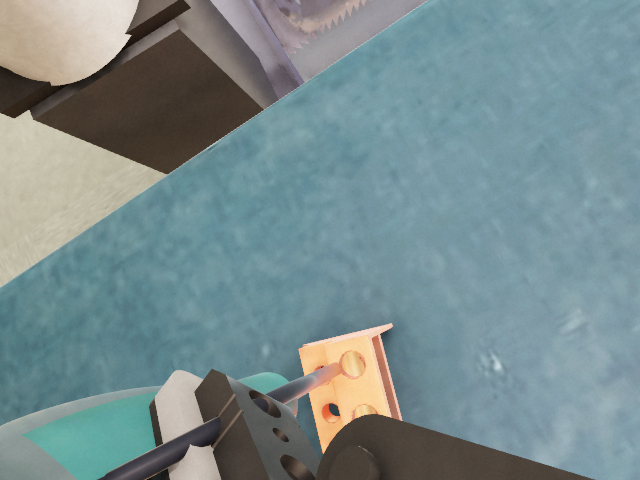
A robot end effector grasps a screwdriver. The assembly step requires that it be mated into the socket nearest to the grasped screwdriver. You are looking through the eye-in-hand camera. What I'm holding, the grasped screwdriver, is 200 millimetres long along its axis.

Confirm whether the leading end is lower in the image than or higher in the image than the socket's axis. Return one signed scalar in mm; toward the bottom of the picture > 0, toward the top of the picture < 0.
-0.1

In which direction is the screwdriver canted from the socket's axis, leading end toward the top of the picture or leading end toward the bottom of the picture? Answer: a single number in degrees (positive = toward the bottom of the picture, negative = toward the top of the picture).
+1

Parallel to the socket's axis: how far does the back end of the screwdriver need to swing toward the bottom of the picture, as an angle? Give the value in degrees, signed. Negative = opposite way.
+1

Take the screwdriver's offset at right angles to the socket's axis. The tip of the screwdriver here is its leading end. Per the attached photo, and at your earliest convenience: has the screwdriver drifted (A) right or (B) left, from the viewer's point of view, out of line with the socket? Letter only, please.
B

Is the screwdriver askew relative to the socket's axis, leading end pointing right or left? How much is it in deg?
1° right

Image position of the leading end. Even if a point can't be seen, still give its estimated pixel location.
[340, 366]

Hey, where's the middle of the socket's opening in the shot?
[351, 364]

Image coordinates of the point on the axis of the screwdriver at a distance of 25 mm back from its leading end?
[326, 373]

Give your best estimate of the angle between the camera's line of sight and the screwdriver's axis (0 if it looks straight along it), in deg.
14

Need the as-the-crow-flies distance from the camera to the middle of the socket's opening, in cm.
26.5 cm

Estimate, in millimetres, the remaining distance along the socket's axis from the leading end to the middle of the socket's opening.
Unclear when looking along the axis: roughly 0 to 14 mm. A side view would help.

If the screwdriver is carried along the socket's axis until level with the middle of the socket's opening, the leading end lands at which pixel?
[343, 364]
